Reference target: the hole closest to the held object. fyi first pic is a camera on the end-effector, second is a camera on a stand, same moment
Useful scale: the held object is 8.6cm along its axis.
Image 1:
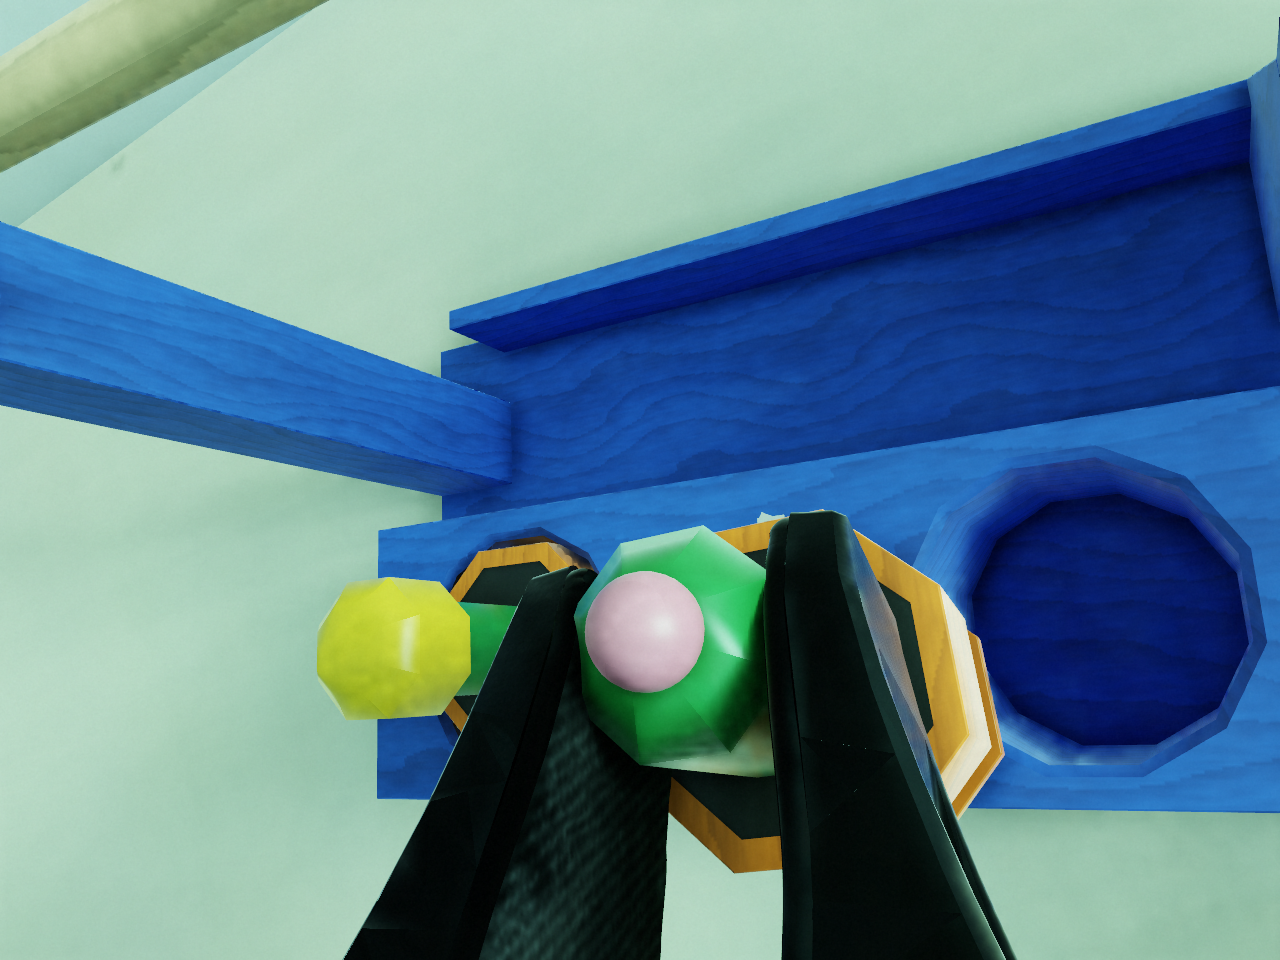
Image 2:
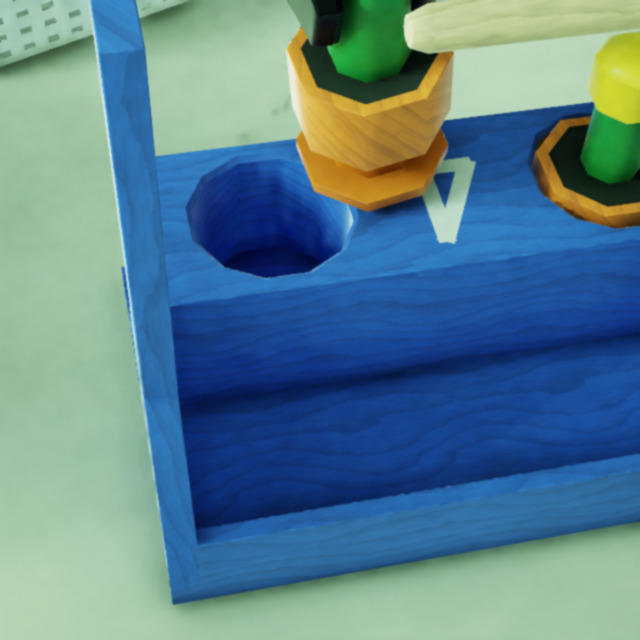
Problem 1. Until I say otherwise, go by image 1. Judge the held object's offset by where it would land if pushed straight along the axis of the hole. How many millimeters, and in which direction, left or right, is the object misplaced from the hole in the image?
30.7 mm, left
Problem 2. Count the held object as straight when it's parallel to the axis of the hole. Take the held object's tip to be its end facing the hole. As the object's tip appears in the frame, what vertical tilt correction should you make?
Tip tilted up
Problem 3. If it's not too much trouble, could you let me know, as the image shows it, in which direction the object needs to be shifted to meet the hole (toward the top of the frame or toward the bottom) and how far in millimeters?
Toward the top of the frame, 15.7 mm
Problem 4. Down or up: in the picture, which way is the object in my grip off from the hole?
down
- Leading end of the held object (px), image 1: x=857, y=715
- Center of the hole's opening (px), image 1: x=1071, y=609
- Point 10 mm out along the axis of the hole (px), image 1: x=1061, y=606
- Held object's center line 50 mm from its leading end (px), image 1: x=758, y=676
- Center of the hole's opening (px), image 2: x=272, y=212
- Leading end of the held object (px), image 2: x=371, y=149
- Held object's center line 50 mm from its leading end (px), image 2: x=369, y=28
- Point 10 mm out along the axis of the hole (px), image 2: x=272, y=187
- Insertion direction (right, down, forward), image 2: [-0.03, 0.62, 0.78]
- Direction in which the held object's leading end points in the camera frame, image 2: [0.05, 0.50, 0.87]
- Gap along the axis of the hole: 5.3 mm
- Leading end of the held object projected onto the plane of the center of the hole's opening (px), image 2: x=370, y=163
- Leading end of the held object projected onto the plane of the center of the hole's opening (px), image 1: x=868, y=713
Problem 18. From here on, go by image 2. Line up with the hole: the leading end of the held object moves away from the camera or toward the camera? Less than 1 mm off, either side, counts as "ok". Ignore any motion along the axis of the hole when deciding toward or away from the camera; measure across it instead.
Toward
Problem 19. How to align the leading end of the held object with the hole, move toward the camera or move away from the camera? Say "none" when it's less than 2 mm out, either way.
Toward
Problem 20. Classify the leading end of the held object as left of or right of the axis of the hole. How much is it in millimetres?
Right, 27.2 mm
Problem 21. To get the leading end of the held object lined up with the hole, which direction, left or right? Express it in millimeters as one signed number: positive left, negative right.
+27.2
